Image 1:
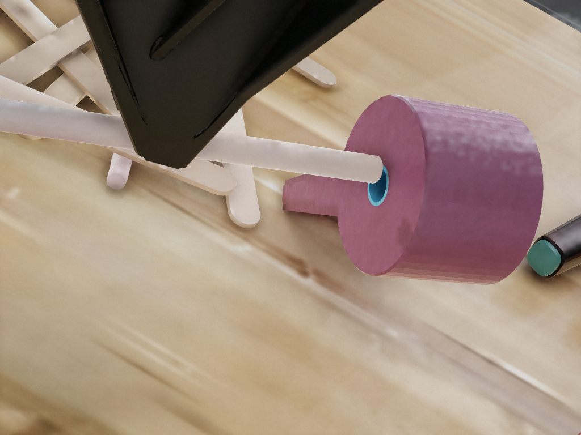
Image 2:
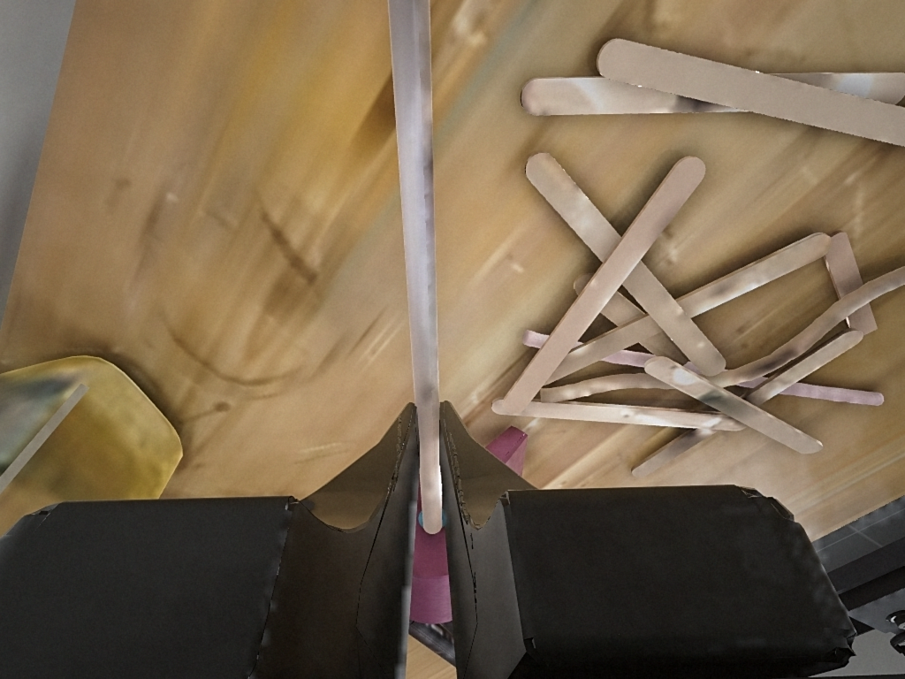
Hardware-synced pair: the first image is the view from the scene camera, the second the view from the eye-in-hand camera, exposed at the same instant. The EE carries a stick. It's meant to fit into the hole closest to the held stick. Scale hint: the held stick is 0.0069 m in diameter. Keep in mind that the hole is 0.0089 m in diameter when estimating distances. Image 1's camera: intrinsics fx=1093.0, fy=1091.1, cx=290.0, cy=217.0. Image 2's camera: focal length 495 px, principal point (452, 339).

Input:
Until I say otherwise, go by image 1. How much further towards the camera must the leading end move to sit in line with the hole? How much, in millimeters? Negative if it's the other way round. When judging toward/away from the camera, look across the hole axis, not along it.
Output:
-3
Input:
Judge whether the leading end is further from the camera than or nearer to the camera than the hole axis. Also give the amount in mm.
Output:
Nearer, 3 mm
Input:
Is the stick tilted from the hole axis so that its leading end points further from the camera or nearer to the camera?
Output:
Further
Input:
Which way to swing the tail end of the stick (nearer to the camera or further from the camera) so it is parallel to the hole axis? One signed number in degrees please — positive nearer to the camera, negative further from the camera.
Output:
-2
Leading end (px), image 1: (376, 169)
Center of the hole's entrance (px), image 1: (377, 185)
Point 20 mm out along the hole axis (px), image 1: (307, 176)
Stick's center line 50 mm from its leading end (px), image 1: (191, 142)
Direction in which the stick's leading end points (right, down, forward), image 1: [0.89, 0.11, 0.44]
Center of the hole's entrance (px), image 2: (432, 517)
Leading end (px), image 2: (432, 525)
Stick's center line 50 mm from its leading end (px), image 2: (428, 436)
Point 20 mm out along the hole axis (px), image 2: (432, 484)
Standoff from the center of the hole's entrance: 3 mm
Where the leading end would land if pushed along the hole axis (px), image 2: (432, 530)
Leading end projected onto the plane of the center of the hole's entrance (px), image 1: (386, 171)
